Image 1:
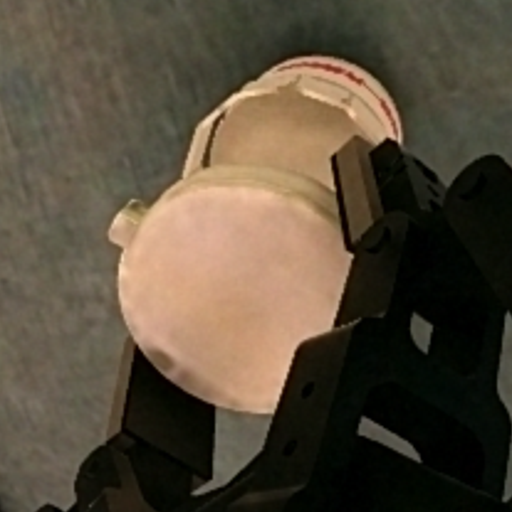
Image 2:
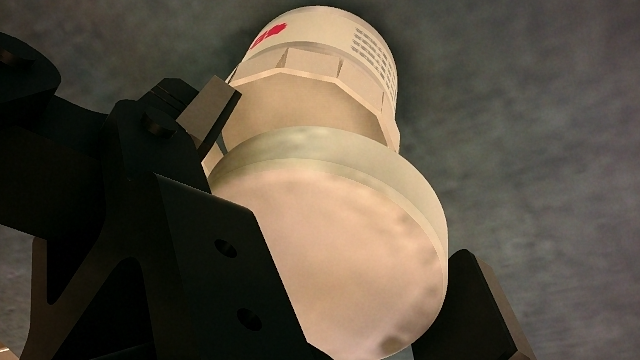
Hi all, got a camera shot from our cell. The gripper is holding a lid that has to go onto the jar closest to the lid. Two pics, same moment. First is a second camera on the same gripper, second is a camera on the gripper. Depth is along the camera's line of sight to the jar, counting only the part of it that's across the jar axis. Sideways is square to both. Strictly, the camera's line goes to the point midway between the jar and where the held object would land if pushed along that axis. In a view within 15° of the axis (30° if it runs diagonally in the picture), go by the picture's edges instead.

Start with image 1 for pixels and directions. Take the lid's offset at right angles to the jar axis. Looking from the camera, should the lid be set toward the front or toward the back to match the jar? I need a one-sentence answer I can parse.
It should be set toward the front.

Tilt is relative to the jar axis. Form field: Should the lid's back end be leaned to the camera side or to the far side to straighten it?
The back end should be leaned 1.7° to the far side.
